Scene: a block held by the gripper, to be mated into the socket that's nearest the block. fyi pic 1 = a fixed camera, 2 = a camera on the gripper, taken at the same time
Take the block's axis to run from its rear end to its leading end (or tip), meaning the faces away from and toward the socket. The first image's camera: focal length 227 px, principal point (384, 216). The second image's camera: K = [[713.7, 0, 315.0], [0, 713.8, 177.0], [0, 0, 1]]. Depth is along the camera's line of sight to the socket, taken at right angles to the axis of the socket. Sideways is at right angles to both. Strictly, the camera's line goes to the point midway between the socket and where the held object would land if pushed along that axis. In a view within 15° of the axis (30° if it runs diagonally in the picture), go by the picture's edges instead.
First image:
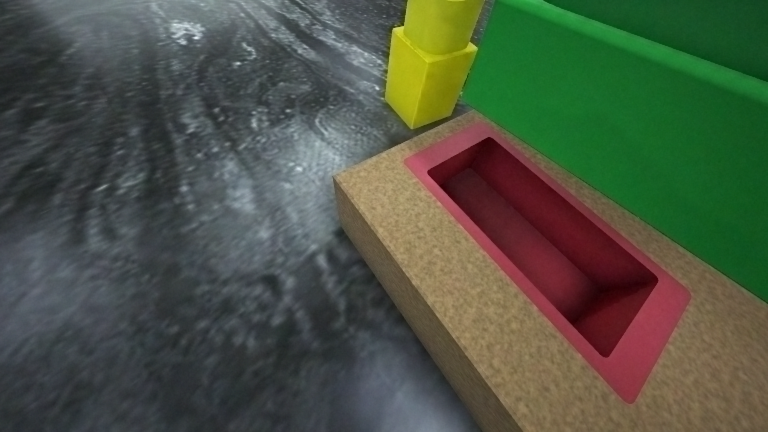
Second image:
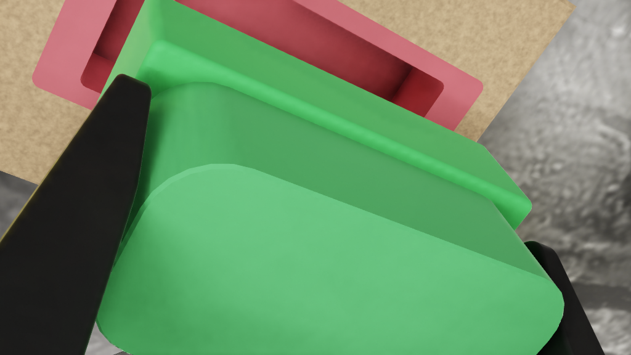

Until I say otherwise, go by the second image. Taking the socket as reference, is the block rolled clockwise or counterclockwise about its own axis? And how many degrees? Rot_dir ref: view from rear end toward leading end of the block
Counterclockwise, 1 degree
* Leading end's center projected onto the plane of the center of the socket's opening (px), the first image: (533, 217)
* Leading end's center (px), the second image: (291, 157)
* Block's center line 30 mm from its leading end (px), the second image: (336, 274)
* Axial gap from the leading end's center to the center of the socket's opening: 27.9 mm
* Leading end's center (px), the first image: (626, 152)
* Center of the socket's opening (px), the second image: (270, 84)
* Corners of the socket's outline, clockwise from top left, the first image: (425, 171), (490, 135), (660, 278), (606, 360)
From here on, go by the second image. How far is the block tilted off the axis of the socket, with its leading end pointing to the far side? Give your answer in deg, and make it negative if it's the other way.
-3
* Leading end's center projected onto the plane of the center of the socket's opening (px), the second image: (272, 90)
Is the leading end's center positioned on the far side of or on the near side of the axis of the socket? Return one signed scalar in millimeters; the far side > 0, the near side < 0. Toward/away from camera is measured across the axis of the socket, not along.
1.5
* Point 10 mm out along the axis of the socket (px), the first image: (559, 204)
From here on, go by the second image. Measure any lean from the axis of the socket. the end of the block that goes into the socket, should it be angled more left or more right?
right
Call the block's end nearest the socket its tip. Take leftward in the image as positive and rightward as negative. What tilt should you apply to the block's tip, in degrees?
-3°
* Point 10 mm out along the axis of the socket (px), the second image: (276, 105)
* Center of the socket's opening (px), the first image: (534, 221)
